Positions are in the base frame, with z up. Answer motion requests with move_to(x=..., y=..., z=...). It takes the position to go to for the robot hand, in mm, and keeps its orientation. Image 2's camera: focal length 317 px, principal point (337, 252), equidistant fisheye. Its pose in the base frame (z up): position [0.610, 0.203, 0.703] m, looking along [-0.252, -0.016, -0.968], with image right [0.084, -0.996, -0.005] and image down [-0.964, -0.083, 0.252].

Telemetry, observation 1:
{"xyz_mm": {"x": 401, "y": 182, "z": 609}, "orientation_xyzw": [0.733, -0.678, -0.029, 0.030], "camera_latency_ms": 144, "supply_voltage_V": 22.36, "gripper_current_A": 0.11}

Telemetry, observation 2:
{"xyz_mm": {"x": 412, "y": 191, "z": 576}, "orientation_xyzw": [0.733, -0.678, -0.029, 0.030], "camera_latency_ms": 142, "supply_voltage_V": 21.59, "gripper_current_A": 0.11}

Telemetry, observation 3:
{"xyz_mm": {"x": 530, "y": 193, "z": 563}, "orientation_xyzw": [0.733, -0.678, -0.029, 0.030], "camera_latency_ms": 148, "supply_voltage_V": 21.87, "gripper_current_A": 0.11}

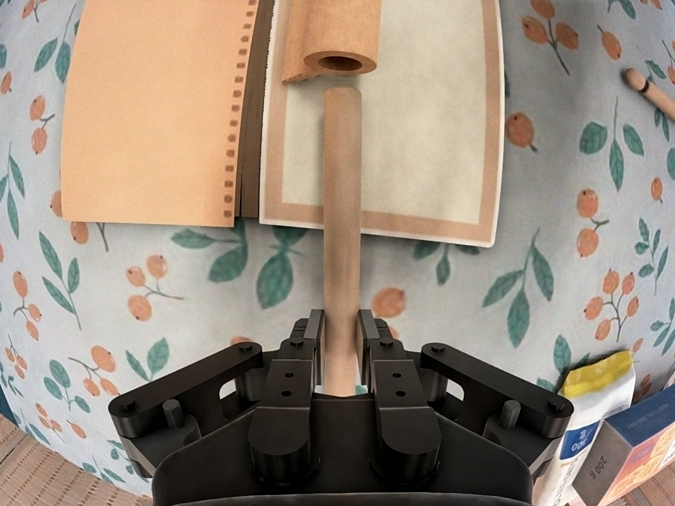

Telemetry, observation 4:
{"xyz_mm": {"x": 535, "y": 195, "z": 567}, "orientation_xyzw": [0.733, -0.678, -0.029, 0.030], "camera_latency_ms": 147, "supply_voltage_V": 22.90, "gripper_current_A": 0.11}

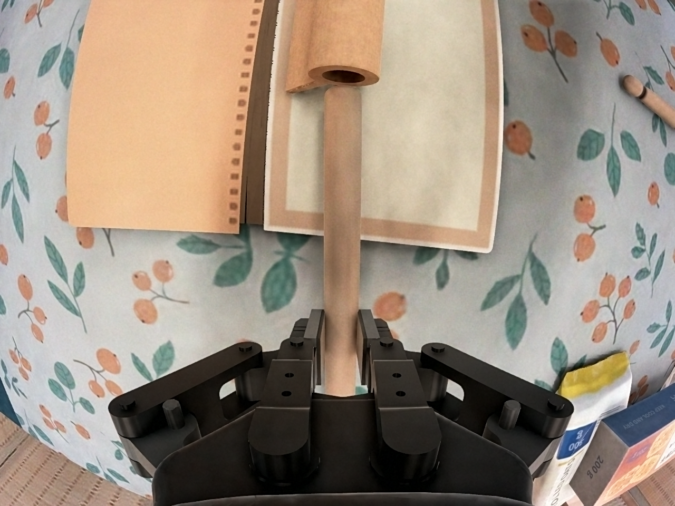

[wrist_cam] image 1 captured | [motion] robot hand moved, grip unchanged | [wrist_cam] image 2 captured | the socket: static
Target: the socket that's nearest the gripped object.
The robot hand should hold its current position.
move_to(x=535, y=195, z=567)
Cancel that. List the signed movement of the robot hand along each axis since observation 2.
{"x": 123, "y": 4, "z": -9}
